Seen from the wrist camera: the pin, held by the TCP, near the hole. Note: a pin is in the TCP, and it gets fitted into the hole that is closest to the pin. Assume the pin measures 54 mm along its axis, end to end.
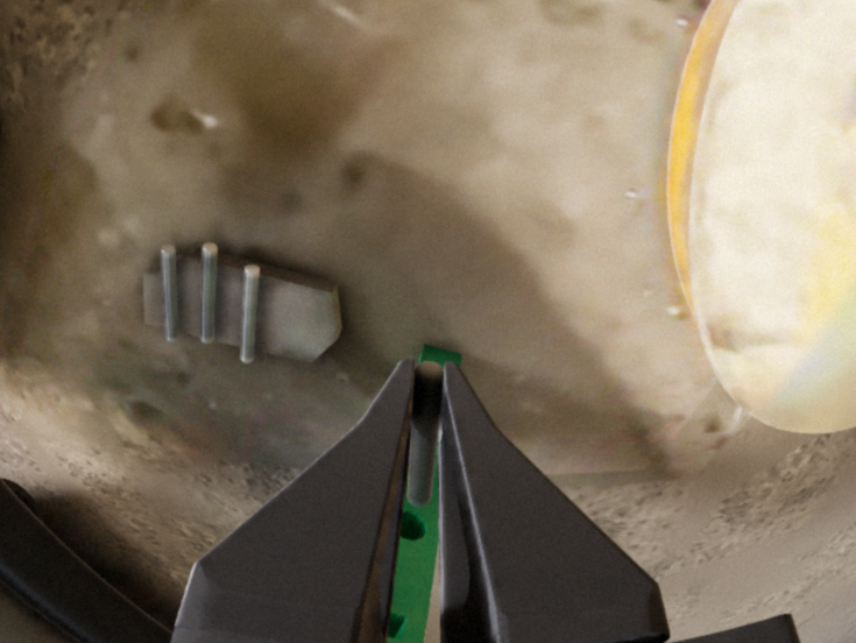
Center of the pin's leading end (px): (418, 499)
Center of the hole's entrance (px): (410, 525)
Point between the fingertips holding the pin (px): (428, 379)
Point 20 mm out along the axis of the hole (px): (424, 490)
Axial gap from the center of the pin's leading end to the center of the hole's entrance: 15 mm
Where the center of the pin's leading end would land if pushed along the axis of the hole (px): (408, 525)
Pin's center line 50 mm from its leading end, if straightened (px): (465, 378)
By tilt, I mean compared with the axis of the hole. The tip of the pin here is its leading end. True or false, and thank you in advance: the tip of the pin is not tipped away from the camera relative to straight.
False
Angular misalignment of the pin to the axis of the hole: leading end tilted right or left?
Right
